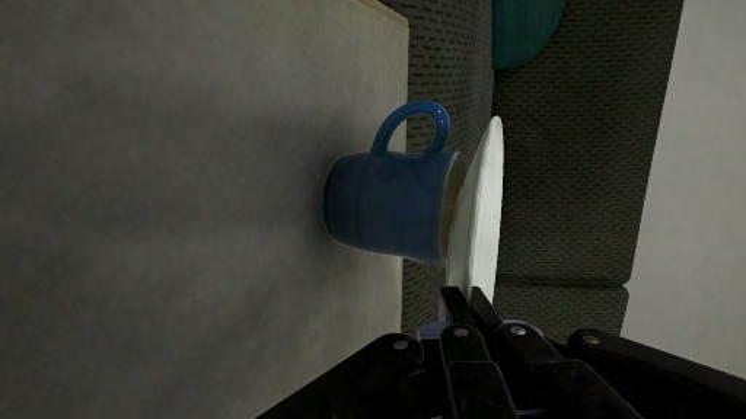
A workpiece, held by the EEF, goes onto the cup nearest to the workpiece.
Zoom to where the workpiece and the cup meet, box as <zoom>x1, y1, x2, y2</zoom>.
<zoom>320, 70, 630, 380</zoom>
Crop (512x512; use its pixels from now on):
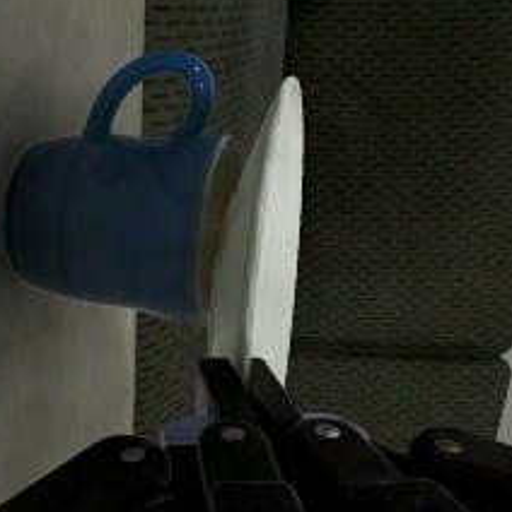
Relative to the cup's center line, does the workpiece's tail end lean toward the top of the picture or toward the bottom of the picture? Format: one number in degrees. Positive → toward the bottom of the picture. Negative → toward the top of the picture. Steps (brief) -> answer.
Leading end at (228, 298)
10 mm back along its center line: (260, 301)
If it were straight, that would be at (260, 302)
The difference has a component of 0.5 px toward the top of the picture
At about 3.14 px/mm, that's 0.5 / 3.14 = 0.2 mm
Its tail end leans asin(0.2 / 10) = 1° that way, so its leading end points toward the bottom of the picture
=> -1
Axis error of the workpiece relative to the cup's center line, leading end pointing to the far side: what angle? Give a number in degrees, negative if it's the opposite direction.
-1
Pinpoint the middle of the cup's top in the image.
(223, 231)
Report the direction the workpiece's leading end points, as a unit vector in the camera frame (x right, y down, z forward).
[-0.93, -0.08, 0.35]
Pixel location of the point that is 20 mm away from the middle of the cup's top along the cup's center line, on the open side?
(287, 237)
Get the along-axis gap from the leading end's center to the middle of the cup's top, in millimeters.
3.7
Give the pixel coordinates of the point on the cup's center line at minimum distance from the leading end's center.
(234, 232)
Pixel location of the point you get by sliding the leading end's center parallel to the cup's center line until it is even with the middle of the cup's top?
(217, 296)
